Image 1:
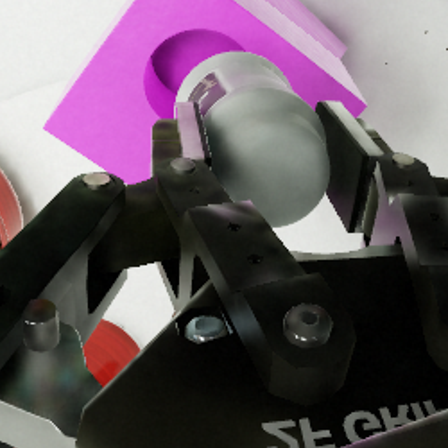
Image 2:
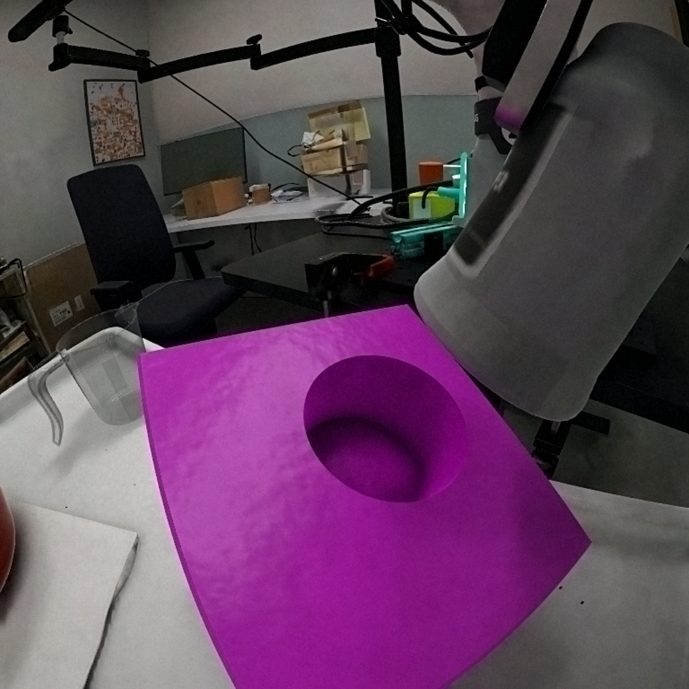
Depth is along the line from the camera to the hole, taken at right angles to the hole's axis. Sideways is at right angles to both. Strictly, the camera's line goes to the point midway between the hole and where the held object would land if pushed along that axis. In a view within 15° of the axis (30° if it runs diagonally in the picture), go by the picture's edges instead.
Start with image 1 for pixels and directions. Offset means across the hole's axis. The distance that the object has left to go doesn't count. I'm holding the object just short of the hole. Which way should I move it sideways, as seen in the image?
Left.
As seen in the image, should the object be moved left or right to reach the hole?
Left
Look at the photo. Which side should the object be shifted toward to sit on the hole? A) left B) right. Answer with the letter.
A
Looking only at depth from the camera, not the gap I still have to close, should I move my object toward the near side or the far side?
Toward the far side.
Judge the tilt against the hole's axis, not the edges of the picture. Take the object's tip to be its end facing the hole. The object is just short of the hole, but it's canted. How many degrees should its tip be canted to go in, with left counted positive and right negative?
-7°
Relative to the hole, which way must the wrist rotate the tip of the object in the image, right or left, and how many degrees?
Right, 7 degrees
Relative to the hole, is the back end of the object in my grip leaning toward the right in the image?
Yes
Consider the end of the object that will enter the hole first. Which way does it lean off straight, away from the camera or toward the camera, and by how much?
Away from the camera, 11°
